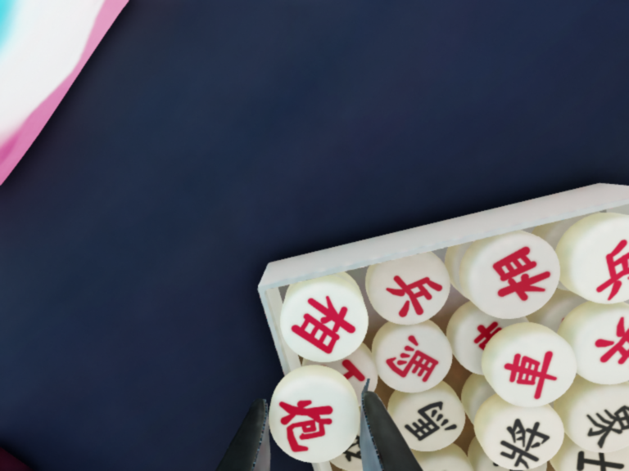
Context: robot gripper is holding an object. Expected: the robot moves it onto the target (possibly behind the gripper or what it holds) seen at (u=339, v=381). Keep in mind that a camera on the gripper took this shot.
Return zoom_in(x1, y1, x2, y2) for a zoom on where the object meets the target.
zoom_in(190, 261, 400, 471)
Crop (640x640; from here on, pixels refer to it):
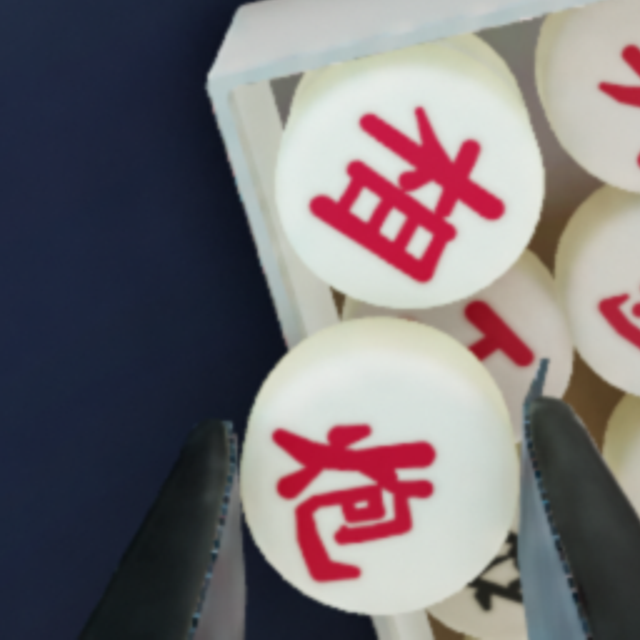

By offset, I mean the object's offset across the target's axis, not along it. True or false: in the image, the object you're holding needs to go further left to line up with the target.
False

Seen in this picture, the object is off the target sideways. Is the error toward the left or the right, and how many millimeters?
Toward the left, 9 mm

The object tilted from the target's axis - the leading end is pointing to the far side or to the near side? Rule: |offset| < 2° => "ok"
far side

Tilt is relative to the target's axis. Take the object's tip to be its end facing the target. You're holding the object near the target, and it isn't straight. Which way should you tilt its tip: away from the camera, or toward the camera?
toward

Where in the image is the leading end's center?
(379,434)

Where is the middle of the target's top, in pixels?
(457,366)

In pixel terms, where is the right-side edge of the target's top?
(574,360)

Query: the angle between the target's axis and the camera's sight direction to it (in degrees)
37

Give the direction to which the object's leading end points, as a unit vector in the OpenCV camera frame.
[0.00, -0.09, 1.00]

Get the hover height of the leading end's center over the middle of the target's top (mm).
10

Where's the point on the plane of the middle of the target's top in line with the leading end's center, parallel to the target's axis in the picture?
(379,368)

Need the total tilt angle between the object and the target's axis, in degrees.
8
